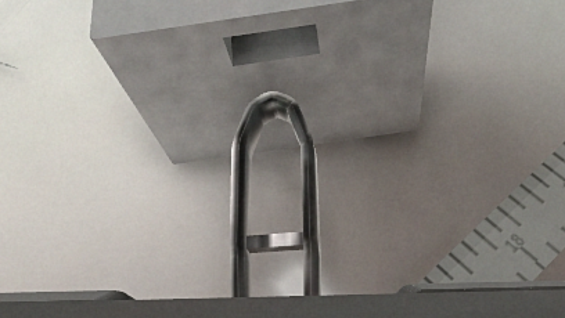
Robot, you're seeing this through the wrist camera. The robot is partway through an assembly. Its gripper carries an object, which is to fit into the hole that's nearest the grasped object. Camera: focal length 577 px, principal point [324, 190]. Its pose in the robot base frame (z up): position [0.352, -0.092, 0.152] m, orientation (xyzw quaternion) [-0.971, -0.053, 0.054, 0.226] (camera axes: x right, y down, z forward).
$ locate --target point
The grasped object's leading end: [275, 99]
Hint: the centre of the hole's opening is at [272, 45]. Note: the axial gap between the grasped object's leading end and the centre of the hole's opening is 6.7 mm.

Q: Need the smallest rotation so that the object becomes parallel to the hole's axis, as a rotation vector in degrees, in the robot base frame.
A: [-4, -1, 6]

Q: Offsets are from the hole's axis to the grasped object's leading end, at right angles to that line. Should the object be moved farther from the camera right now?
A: No

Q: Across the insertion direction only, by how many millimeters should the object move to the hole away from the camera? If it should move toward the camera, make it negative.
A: -12.1 mm

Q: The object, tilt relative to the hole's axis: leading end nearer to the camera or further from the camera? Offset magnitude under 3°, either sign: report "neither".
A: nearer

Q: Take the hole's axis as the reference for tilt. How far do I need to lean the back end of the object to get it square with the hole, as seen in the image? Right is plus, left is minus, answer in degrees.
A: 5°

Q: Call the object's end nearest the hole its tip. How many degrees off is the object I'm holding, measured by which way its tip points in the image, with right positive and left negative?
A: 5°

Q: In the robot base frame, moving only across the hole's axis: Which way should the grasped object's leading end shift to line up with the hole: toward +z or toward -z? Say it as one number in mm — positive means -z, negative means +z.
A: -12.0

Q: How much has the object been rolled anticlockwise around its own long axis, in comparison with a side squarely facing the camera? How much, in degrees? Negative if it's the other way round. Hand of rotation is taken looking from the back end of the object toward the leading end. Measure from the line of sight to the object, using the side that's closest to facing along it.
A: 10

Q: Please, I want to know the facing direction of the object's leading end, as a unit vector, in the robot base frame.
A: [-0.14, 0.99, 0.08]

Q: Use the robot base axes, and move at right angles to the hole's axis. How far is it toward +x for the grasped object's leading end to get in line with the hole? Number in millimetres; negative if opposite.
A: 1.8

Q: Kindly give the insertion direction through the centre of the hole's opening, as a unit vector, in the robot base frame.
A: [-0.24, 0.97, 0.00]

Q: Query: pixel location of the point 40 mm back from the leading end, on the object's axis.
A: [272, 254]

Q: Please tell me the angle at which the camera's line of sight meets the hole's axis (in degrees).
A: 49°

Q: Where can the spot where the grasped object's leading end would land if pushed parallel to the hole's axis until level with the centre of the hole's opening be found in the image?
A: [273, 78]

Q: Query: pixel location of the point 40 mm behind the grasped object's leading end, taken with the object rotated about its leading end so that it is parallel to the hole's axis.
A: [288, 248]
